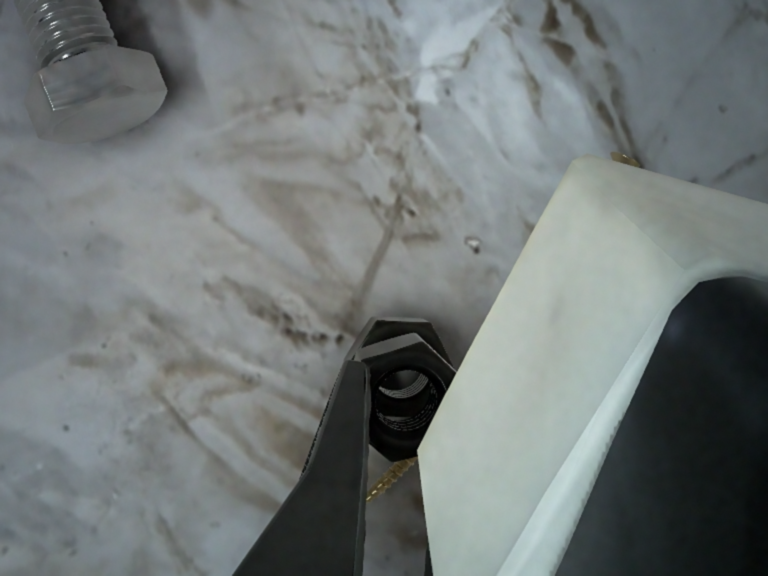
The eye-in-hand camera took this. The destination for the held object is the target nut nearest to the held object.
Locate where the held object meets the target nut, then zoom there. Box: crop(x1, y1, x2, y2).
crop(290, 280, 500, 490)
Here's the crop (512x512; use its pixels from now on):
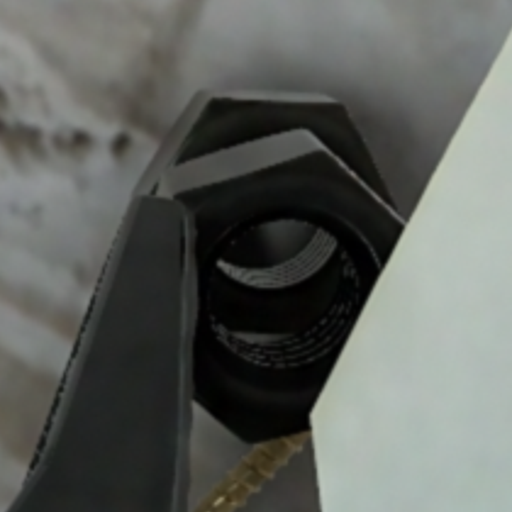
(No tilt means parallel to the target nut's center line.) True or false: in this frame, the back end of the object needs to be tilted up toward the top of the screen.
True
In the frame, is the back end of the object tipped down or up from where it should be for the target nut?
down
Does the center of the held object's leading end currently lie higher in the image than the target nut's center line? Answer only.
no
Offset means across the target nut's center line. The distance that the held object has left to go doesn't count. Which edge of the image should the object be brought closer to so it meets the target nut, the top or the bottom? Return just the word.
top
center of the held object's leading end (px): (266,265)
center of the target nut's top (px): (272,219)
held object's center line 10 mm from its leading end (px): (283,296)
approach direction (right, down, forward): [-0.13, -0.04, 0.99]
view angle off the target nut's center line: 12°
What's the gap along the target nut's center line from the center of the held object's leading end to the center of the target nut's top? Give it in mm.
Hard to tell from nearly end-on: about 8 to 27 mm. A look from the side would help.
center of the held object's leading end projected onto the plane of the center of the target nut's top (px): (248,245)
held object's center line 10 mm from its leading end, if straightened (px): (285,286)
